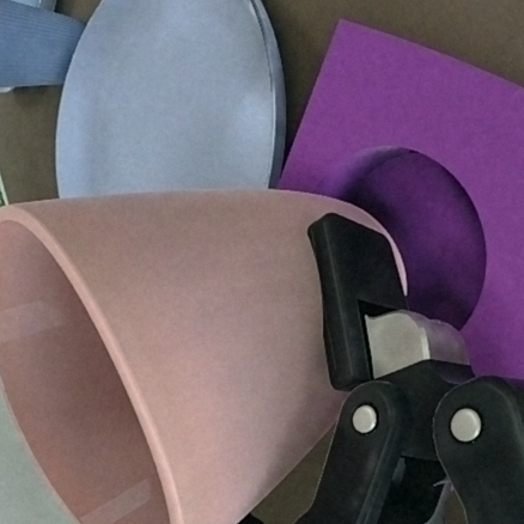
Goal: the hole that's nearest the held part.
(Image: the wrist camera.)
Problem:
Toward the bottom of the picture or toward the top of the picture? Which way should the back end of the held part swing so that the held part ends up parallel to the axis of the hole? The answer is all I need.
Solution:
Up

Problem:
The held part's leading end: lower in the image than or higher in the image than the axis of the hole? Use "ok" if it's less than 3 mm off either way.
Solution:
Lower

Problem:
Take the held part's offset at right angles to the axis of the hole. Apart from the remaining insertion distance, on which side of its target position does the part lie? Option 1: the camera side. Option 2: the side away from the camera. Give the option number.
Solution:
2

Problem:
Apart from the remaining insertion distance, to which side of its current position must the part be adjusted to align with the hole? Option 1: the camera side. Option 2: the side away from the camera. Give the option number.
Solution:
1

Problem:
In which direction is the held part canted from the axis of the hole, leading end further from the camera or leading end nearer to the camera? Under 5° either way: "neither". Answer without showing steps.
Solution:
neither

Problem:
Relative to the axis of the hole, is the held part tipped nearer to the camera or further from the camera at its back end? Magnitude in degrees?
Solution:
1° nearer

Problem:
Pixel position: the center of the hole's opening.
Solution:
(382, 254)

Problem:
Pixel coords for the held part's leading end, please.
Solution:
(334, 278)

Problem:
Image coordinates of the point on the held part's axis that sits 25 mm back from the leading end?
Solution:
(290, 300)

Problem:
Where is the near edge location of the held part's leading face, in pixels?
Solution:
(404, 261)

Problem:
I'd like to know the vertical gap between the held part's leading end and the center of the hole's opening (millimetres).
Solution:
4.3

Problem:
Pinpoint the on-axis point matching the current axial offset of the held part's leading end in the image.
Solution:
(376, 256)

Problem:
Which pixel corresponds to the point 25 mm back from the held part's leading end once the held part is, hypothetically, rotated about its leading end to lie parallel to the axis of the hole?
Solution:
(286, 290)

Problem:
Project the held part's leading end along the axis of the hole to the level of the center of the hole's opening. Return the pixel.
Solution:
(342, 276)

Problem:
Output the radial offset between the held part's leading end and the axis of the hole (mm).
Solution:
18.1
